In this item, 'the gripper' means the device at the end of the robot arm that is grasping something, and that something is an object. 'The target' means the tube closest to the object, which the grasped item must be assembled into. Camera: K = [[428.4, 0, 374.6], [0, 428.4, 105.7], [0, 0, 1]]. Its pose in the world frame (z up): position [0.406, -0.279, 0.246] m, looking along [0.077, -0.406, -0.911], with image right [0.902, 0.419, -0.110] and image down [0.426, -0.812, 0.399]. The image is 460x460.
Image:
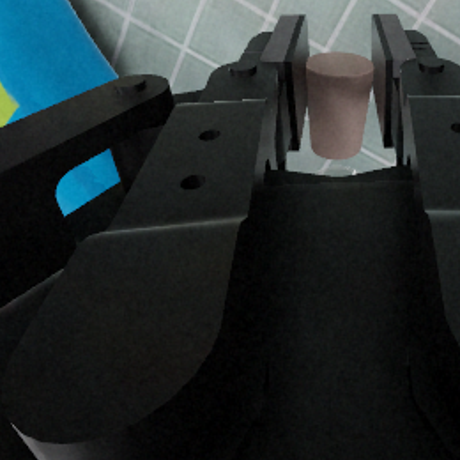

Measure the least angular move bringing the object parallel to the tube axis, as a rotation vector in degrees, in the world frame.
[-2, 0, -4]
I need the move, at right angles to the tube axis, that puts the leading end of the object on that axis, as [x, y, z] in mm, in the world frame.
[2.6, 0.8, -5.8]
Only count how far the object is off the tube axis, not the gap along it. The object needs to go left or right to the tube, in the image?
Right
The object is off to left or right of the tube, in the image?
Left
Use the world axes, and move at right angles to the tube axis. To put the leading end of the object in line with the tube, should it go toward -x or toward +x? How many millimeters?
2.6 mm +x
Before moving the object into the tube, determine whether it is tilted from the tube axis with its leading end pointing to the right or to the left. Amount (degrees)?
4.6 degrees right
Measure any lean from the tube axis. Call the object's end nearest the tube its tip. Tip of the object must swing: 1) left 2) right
1
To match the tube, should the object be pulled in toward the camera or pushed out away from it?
Pushed out
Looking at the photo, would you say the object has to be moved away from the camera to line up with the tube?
Yes
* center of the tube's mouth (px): (341, 181)
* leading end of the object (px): (336, 147)
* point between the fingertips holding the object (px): (340, 56)
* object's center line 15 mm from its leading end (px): (337, 103)
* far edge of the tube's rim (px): (343, 167)
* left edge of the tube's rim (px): (316, 178)
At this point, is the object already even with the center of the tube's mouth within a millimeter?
no
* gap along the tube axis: 16.1 mm
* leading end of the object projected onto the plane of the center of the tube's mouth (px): (330, 189)
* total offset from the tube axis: 6.4 mm
